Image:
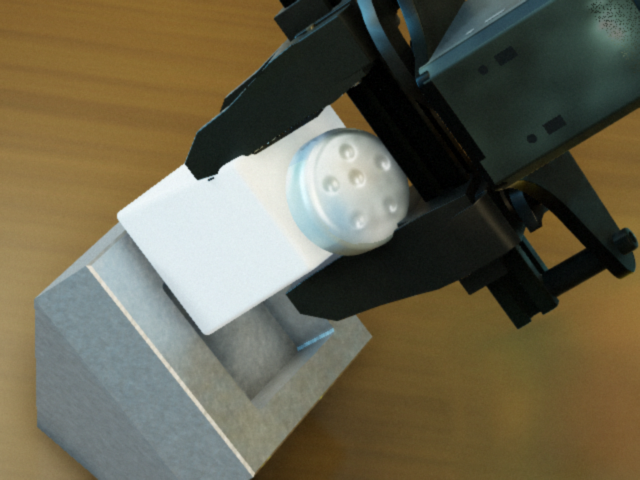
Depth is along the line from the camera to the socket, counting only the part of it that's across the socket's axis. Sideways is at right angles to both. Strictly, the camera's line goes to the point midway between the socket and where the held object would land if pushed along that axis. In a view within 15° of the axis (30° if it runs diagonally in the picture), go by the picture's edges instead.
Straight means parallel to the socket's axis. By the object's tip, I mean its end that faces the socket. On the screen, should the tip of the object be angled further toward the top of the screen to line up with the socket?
No
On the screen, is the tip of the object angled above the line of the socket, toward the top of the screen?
Yes
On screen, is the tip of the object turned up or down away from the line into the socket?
up
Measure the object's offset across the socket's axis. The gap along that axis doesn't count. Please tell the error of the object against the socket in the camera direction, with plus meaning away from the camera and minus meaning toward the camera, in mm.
-6.5 mm
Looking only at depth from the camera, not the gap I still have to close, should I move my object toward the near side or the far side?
Toward the far side.
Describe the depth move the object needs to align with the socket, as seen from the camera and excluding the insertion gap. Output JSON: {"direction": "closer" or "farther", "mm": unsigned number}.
{"direction": "farther", "mm": 6.5}
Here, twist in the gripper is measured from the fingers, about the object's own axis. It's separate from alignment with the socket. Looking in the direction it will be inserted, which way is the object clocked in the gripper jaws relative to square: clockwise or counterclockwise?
Clockwise
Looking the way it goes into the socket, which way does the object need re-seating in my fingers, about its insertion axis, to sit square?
Counterclockwise
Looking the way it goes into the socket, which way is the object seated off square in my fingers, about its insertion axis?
Clockwise
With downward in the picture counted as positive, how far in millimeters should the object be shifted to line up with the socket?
+19.3 mm
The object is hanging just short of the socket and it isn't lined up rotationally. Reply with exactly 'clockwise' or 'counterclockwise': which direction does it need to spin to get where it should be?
counterclockwise
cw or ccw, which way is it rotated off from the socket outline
cw
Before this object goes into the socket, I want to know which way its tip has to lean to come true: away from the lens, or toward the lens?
Toward the lens
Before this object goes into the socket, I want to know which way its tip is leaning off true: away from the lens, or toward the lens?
Away from the lens
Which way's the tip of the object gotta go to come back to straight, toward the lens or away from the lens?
Toward
